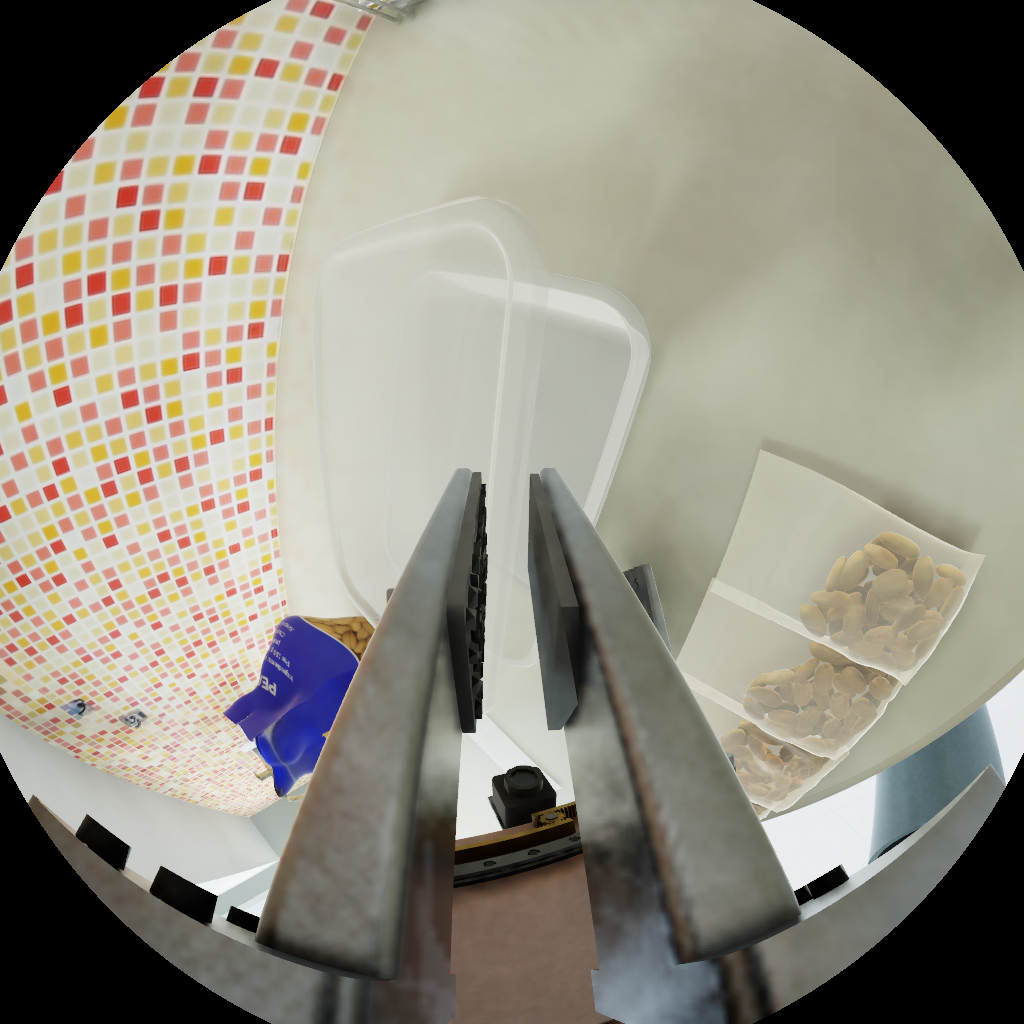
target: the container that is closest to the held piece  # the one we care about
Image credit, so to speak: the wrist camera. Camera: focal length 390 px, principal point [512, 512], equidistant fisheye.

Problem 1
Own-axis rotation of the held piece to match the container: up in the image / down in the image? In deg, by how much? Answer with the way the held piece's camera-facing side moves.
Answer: Down, 6 deg
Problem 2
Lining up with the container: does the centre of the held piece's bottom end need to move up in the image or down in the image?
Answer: Down
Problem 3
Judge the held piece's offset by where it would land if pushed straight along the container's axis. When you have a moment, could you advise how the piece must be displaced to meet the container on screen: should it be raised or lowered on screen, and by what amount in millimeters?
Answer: Lowered, 8 mm
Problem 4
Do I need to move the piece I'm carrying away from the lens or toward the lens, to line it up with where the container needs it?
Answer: I need to move it away from the lens.
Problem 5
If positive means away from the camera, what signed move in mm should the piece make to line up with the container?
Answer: +2 mm
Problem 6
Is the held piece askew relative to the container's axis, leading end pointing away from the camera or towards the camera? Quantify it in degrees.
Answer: Towards, 4 deg
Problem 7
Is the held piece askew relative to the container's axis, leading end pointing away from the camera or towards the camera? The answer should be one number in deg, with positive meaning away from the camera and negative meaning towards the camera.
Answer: -4
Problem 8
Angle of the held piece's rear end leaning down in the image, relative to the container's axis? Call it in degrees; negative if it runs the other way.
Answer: -1
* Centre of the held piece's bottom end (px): [388, 480]
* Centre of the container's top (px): [464, 478]
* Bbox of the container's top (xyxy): [381, 257, 667, 684]
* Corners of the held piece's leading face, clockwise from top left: [324, 247], [561, 186], [491, 731], [344, 583]
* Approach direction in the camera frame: [0.62, -0.31, 0.72]
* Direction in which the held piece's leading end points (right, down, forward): [0.68, -0.29, 0.68]
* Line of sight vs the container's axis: 48 deg
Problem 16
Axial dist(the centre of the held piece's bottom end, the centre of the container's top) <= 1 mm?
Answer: No
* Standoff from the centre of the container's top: 36 mm
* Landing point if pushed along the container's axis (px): [461, 458]
